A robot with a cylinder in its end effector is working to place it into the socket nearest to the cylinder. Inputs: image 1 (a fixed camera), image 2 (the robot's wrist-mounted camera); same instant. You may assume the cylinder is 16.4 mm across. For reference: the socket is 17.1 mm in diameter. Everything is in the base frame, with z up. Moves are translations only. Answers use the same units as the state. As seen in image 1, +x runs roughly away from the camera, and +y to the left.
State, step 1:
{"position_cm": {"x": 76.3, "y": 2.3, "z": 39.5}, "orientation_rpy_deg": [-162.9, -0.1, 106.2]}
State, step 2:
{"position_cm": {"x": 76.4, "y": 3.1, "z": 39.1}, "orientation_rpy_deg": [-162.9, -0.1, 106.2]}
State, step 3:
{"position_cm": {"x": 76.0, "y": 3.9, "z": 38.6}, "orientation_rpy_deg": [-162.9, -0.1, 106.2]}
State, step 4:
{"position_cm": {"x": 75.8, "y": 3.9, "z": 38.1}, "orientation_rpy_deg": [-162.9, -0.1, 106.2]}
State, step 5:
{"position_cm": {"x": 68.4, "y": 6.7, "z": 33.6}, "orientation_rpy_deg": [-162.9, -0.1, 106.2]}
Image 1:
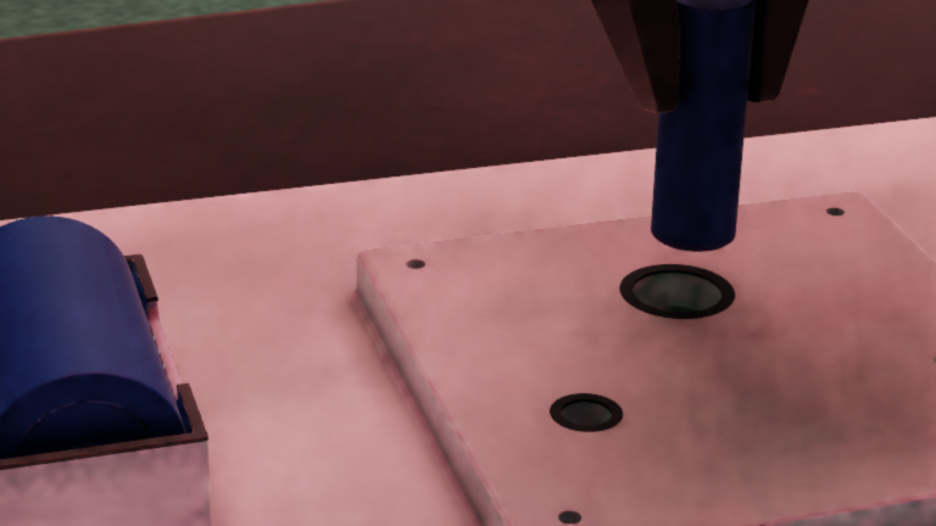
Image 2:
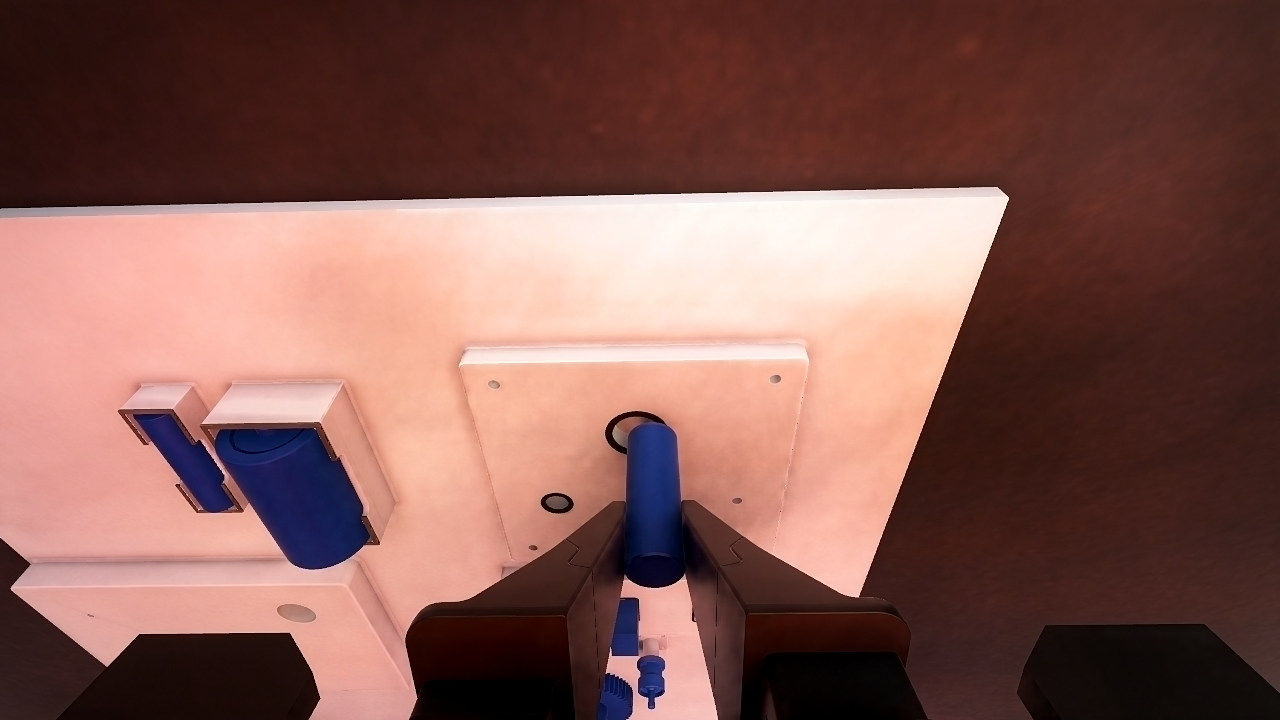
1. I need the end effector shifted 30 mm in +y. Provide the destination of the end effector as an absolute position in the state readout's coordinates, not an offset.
{"x": 68.4, "y": 9.7, "z": 33.6}
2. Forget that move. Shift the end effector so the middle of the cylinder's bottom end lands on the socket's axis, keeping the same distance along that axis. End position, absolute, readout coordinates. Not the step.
{"x": 67.6, "y": 7.0, "z": 33.6}
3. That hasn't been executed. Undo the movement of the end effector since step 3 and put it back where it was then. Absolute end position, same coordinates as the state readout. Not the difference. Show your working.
Now at {"x": 68.4, "y": 6.7, "z": 33.6}
Move by {"x": 7.6, "y": -2.8, "z": 5.0}
x: 68.4 + 7.6 = 76.0
y: 6.7 - 2.8 = 3.9
z: 33.6 + 5.0 = 38.6
Final answer: {"x": 76.0, "y": 3.9, "z": 38.6}
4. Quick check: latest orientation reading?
[-162.9, -0.1, 106.2]
